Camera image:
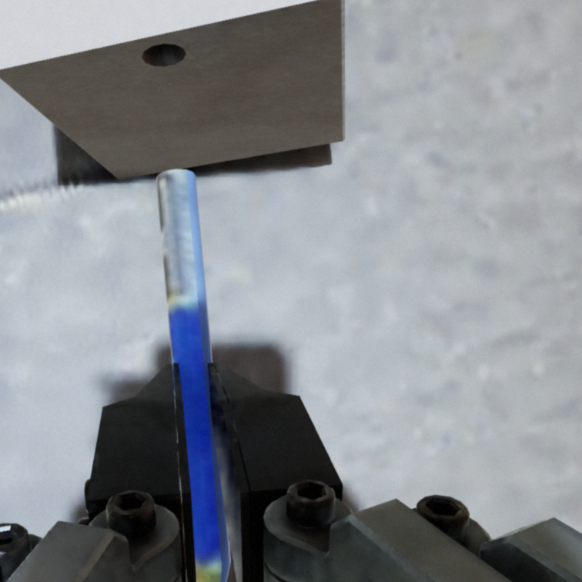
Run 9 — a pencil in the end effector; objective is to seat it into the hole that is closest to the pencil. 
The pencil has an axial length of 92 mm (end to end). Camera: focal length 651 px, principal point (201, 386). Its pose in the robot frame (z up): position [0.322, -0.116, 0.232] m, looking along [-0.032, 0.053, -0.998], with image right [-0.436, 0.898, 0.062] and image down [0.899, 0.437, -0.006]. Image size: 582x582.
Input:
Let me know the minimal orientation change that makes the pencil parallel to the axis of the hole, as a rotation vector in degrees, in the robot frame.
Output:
[-2, 3, 1]
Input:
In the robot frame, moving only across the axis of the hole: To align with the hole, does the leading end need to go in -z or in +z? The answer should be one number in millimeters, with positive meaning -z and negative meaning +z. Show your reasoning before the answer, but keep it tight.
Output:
Move right ≈ 0.0 mm, along [-0.52, 0.85, 0.05]
Move away from the camera ≈ -1.8 mm, along [-0.03, 0.05, -1.00]
z: 0.0 × 0.05 + -1.8 × -1.0 = 1.8 mm
Answer: -1.8
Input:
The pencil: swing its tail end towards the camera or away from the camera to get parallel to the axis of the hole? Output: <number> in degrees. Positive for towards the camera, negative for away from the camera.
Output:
-4
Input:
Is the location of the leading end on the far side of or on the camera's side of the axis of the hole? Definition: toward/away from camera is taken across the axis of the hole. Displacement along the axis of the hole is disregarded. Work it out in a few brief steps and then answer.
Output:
Leading end at (175, 177), hole at (163, 55)
Gap along the axis ≈ 24.8 mm
Pushed straight in, it lands at (164, 59)
Its miss has a component of 4.3 px away from the camera
Scale that way ≈ 2.42 px/mm
Offset = 4.3 / 2.42 = 1.8 mm
Answer: far side
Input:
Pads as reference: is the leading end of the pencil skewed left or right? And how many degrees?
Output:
left, 2 degrees
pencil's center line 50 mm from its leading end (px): (196, 413)
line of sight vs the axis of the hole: 63 degrees
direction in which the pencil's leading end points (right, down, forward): [-0.09, -0.99, 0.07]
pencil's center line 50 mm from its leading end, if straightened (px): (198, 413)
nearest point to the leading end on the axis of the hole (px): (175, 174)
